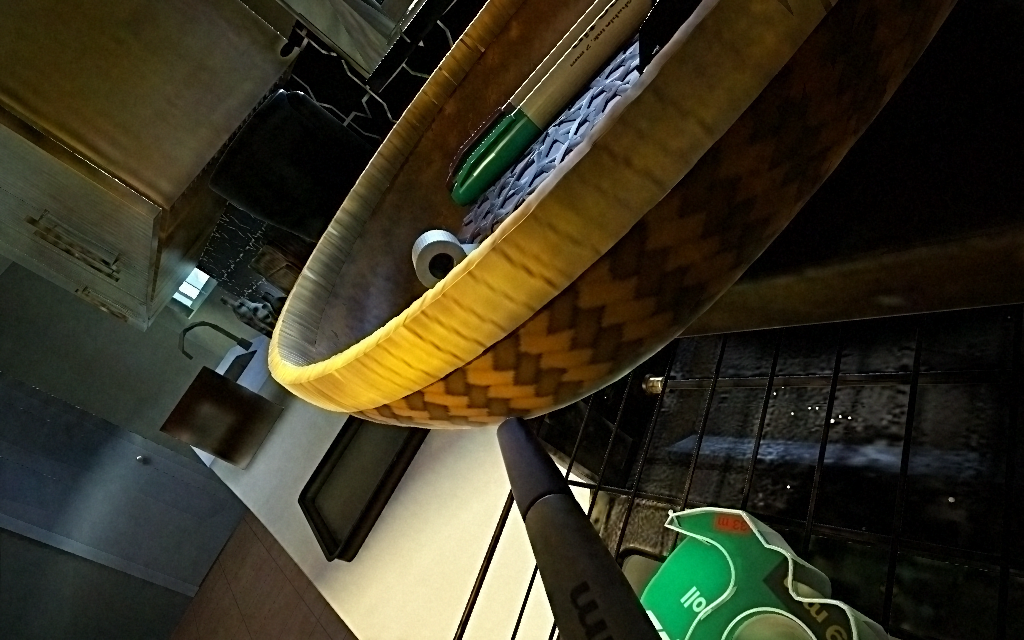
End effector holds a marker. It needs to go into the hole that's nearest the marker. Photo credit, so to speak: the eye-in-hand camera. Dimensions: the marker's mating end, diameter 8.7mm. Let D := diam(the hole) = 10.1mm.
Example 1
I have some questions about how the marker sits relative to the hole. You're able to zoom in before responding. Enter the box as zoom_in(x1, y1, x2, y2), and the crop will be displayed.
zoom_in(310, 200, 680, 570)
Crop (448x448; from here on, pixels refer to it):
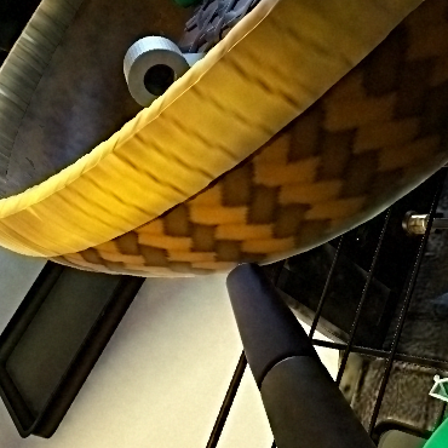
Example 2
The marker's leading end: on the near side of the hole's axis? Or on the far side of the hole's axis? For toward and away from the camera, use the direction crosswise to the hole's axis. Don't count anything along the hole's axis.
Far side
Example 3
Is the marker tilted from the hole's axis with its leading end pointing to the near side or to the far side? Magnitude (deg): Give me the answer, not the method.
Near side, 2.0°
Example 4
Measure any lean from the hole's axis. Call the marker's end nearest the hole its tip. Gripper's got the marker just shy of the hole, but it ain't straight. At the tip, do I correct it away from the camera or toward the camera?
Away
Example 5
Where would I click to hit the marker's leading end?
(245, 279)
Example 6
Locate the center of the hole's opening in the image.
(160, 80)
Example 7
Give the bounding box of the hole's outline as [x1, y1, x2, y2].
[143, 64, 176, 96]
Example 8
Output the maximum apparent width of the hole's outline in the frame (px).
33 px
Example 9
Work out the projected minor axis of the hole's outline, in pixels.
32 px
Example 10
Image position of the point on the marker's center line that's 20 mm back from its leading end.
(281, 357)
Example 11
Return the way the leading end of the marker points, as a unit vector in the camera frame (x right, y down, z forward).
[-0.26, -0.39, 0.88]
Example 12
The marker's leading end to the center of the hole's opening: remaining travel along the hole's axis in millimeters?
106.2 mm
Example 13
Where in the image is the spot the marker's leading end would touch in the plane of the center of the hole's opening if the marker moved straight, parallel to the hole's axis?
(164, 92)
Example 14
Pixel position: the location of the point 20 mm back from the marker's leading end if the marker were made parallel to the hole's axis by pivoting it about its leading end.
(278, 355)
